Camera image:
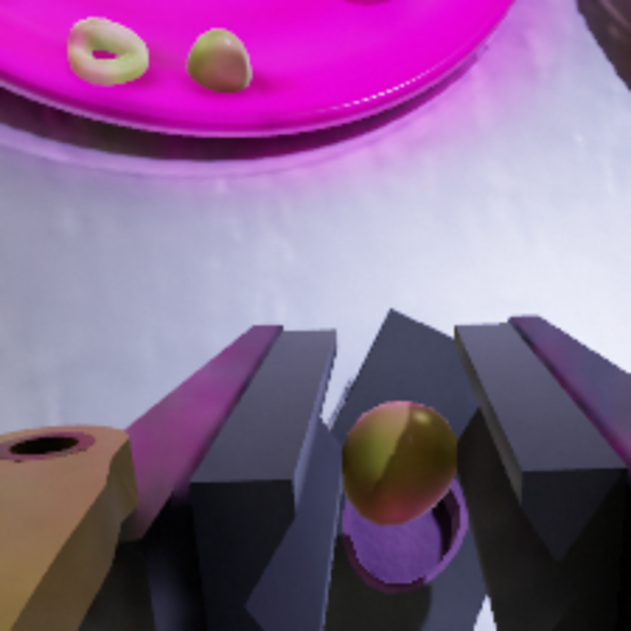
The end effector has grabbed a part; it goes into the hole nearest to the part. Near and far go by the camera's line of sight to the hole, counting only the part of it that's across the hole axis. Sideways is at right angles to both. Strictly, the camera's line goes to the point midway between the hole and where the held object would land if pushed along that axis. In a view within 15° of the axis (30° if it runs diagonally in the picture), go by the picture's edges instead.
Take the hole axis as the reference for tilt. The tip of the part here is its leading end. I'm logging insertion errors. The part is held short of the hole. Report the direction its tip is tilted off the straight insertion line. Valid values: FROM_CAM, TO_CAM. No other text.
TO_CAM
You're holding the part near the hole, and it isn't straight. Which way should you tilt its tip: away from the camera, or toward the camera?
away
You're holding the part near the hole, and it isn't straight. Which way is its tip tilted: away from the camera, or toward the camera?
toward
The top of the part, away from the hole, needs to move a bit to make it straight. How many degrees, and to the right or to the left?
4° to the right
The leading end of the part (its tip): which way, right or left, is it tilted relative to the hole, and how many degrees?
Right, 4°
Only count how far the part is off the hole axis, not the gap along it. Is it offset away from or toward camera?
Toward
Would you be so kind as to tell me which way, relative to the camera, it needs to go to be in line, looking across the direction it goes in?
Away from the camera
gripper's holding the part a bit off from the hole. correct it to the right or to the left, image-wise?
to the right
